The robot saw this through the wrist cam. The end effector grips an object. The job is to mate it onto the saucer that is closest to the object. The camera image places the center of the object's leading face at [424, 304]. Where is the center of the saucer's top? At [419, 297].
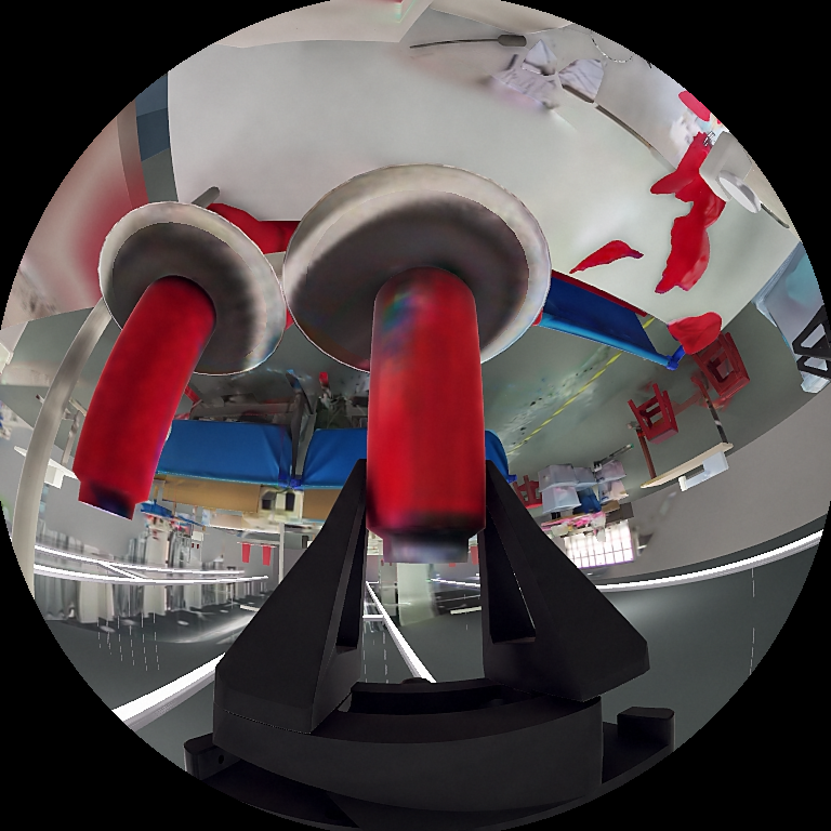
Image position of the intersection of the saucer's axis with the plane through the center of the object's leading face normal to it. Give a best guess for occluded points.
[419, 302]
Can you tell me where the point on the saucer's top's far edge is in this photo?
[428, 376]
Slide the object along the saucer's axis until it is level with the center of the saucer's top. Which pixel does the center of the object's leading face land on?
[424, 299]
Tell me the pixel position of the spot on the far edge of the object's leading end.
[428, 336]
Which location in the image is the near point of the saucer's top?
[401, 162]
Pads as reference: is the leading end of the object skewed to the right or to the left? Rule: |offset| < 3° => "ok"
ok
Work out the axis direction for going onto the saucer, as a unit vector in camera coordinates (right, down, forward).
[-0.05, -0.87, 0.48]
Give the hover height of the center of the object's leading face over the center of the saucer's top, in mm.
4
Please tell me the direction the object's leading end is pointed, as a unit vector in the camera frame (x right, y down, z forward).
[0.01, -0.88, 0.48]
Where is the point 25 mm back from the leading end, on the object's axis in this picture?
[425, 342]
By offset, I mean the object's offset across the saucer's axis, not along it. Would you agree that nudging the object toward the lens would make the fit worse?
No
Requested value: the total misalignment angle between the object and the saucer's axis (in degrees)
4
